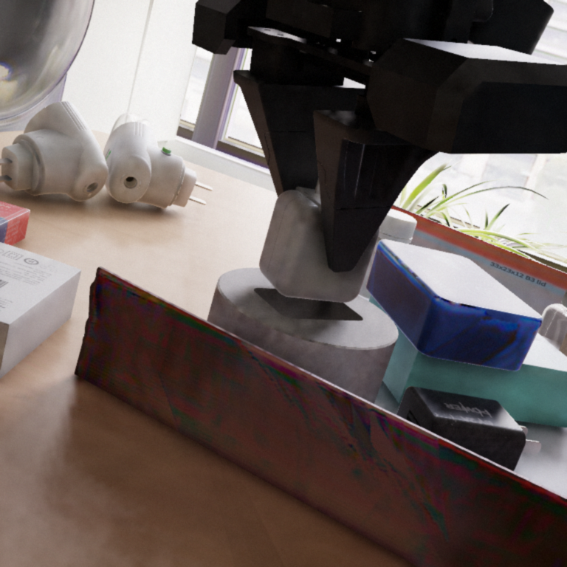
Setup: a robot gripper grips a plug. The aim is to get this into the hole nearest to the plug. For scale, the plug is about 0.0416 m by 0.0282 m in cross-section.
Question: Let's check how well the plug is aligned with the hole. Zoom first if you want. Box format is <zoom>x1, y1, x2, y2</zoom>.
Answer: <zoom>180, 140, 420, 380</zoom>
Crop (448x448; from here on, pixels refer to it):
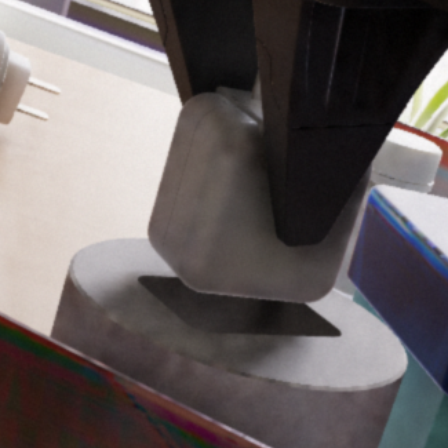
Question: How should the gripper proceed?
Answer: Turn the plug 8 degrees anticlockwise, as seen from its tail end. Shift the plug 3.3 mm to the right and 7.5 mm nearer to the camera. Then slide it straight in.
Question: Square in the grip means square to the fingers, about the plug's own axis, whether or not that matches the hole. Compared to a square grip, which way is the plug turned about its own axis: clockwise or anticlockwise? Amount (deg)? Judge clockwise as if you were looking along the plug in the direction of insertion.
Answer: 8 degrees clockwise
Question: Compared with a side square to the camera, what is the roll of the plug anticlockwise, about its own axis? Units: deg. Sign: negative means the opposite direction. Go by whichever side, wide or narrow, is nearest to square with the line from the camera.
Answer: 30
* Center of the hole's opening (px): [240, 306]
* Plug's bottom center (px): [234, 279]
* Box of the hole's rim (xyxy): [130, 274, 349, 337]
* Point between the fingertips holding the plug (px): [255, 213]
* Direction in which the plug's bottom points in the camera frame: [-0.27, 0.91, 0.32]
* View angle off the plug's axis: 71 degrees
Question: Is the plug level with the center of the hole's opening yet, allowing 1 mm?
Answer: No
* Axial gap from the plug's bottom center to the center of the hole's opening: 3.4 mm
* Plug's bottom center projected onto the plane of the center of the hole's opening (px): [230, 292]
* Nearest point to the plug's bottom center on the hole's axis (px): [244, 293]
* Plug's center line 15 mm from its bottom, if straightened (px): [251, 221]
